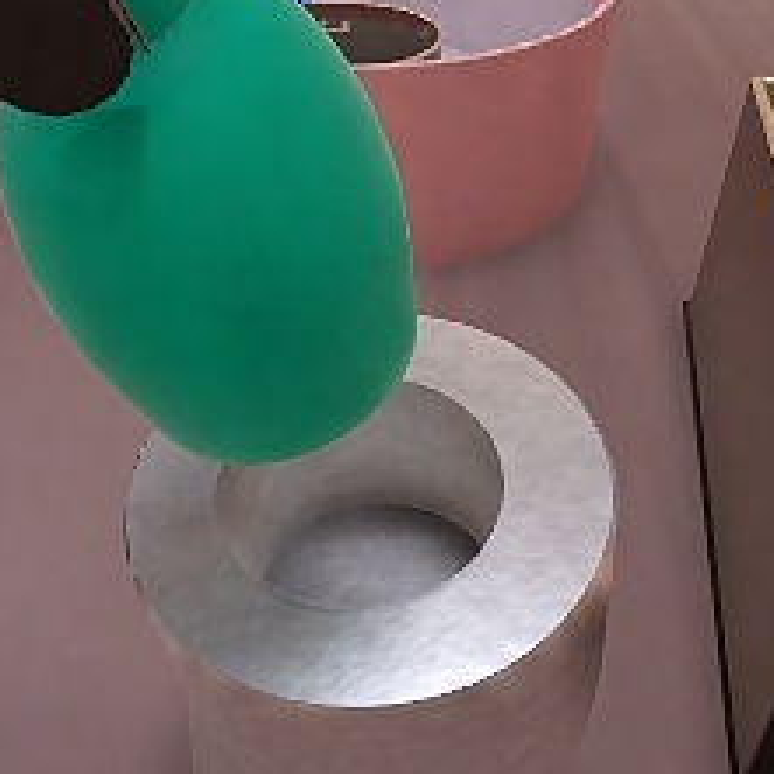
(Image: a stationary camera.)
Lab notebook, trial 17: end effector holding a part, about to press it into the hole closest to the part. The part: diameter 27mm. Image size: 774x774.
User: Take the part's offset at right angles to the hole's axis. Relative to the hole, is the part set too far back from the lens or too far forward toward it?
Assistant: Too far forward toward the lens, 3.9 mm.
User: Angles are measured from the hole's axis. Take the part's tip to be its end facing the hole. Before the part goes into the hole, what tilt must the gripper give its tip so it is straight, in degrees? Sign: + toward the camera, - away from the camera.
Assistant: -2°
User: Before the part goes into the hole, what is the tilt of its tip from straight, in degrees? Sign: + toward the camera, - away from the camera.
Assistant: +2°
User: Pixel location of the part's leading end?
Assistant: [280, 360]
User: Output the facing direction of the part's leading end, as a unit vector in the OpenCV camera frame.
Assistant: [0.42, 0.61, 0.67]
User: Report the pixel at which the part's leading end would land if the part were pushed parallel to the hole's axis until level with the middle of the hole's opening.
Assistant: [321, 522]
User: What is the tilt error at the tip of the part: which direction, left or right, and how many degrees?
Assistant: Right, 9°
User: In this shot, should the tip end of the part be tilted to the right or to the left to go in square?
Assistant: It should be tilted to the left.
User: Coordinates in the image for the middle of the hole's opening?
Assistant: [353, 483]
